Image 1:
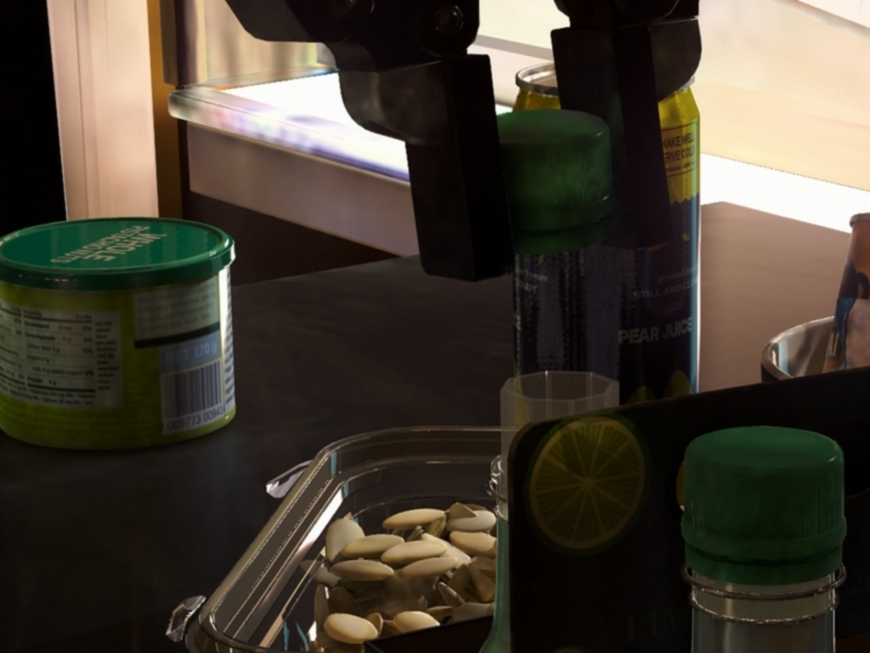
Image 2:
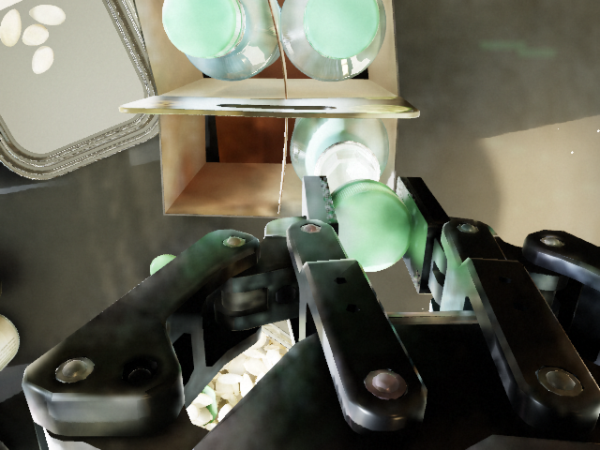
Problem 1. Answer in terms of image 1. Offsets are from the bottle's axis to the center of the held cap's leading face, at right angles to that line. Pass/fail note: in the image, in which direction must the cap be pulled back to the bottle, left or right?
Right

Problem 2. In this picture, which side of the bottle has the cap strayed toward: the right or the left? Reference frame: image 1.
It has strayed toward the left.

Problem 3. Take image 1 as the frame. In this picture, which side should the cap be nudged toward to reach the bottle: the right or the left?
It should be nudged toward the right.

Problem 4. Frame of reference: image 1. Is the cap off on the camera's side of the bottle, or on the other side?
the other side

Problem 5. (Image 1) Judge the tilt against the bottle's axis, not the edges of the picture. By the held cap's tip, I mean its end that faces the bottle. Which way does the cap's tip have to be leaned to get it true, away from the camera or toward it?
Toward

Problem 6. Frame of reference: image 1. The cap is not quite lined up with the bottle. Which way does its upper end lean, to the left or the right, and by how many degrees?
To the left, 2.0°

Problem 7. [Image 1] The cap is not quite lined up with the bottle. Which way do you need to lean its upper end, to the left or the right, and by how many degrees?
To the right, 2.0°

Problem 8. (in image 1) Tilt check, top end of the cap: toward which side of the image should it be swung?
Right
